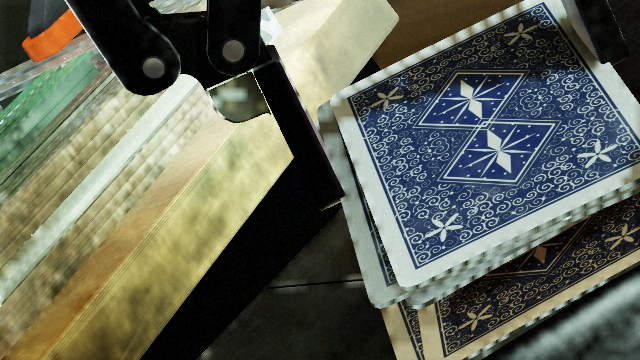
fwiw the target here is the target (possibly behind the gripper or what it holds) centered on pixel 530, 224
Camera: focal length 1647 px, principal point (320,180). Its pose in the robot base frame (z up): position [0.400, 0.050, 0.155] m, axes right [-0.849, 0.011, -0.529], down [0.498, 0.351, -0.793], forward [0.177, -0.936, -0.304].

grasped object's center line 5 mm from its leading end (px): (467,132)
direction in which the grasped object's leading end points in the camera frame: [0.41, 0.75, 0.52]
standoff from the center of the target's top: 22 mm
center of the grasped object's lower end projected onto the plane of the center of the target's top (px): (521,222)
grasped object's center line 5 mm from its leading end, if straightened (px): (464,131)

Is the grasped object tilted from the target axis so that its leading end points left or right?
left

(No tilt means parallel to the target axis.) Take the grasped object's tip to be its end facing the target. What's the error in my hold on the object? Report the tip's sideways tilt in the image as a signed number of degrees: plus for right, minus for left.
-5°

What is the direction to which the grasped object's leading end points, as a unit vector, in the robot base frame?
[0.11, -0.22, -0.97]

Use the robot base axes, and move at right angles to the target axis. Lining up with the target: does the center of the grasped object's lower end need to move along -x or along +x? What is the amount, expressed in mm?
2 mm -x

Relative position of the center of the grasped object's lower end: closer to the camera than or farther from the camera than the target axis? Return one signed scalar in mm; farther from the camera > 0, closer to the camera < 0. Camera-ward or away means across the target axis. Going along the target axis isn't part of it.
4

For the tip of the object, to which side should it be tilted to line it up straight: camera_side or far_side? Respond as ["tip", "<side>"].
["tip", "camera_side"]

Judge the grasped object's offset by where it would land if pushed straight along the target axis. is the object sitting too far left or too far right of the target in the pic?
too far left

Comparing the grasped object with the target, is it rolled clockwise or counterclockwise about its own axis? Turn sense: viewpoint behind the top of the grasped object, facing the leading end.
counterclockwise

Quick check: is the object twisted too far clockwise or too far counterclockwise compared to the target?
counterclockwise

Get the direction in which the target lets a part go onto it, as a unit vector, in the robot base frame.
[0.00, 0.00, -1.00]

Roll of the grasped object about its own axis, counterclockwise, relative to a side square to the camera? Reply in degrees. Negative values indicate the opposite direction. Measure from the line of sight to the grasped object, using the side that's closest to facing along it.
2
